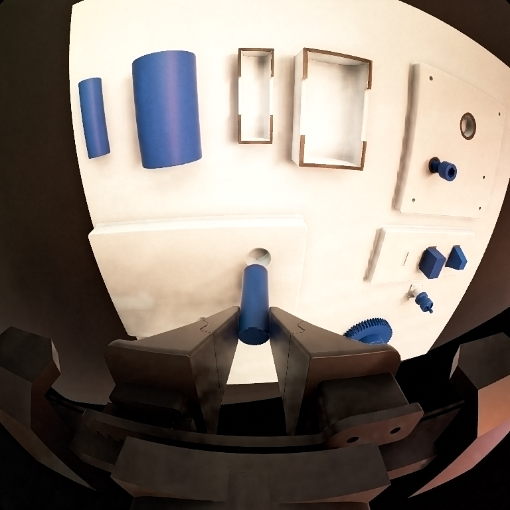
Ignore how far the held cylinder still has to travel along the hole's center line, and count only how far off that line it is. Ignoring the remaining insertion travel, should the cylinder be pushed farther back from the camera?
No.
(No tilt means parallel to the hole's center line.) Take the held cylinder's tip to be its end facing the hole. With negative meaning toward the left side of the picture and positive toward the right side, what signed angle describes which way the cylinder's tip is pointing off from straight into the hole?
+5°
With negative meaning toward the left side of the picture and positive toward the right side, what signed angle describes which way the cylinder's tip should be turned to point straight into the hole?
-5°
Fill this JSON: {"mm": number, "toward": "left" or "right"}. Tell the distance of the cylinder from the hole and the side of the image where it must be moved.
{"mm": 3.0, "toward": "right"}
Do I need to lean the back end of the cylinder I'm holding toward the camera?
Yes.
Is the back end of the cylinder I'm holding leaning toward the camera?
No.
